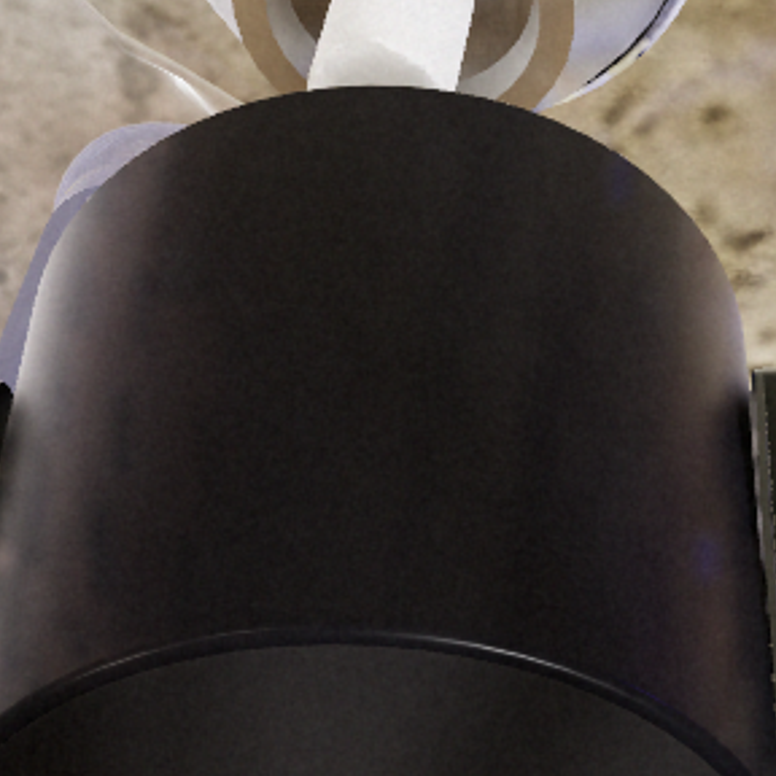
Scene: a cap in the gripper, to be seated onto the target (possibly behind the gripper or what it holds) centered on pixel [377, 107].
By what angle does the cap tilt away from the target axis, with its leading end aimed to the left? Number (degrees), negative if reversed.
5.9

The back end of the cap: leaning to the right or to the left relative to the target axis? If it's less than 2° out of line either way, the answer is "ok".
Right

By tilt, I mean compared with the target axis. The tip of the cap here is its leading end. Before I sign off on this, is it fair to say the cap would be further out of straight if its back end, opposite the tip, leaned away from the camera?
No
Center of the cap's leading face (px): (388, 372)
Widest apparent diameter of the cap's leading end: 713 px
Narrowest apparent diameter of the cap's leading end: 523 px
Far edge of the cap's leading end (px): (331, 604)
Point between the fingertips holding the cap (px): (385, 424)
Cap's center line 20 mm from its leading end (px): (375, 577)
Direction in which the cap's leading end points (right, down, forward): [0.02, -0.67, 0.74]
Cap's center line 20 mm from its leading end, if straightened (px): (343, 577)
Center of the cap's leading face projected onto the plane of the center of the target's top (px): (444, 116)
